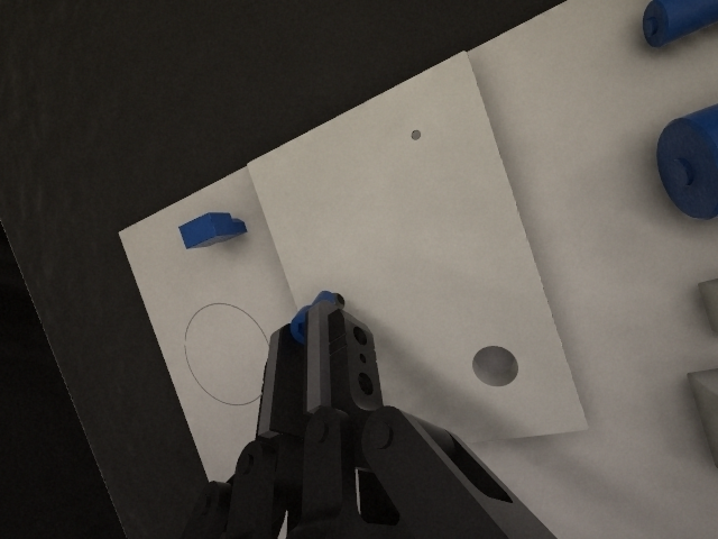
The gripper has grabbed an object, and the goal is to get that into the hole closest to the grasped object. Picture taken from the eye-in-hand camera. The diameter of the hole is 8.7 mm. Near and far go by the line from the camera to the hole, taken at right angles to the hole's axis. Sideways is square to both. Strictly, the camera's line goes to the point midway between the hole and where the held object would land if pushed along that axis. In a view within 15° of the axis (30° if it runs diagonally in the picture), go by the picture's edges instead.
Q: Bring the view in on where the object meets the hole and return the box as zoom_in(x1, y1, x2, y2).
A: zoom_in(290, 230, 410, 350)
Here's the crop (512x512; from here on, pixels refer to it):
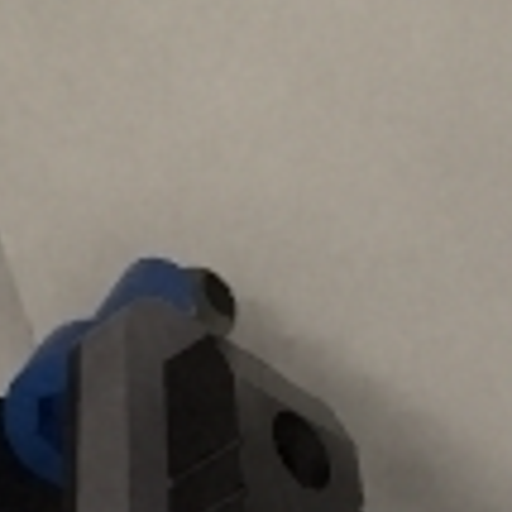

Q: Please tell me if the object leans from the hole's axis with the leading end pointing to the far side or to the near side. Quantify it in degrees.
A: Can't tell exactly from this view: somewhere between 7° to the near side and 27° to the far side. I'd look again from closer, or from another side.

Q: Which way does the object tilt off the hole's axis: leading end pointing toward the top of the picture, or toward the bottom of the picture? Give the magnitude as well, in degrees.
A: Hard to tell from this view: somewhere between 22° up and 13° down. I'd look again from closer, or from another side.

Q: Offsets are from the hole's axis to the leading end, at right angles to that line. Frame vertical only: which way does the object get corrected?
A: Toward the bottom

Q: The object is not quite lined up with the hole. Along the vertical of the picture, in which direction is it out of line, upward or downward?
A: Upward

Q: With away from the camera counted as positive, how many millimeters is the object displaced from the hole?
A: -3.6 mm

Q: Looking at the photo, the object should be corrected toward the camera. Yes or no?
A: No
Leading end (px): (158, 291)
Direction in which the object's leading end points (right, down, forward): [0.17, -0.33, 0.93]
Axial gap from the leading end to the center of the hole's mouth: 12.3 mm
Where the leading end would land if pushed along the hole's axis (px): (206, 265)
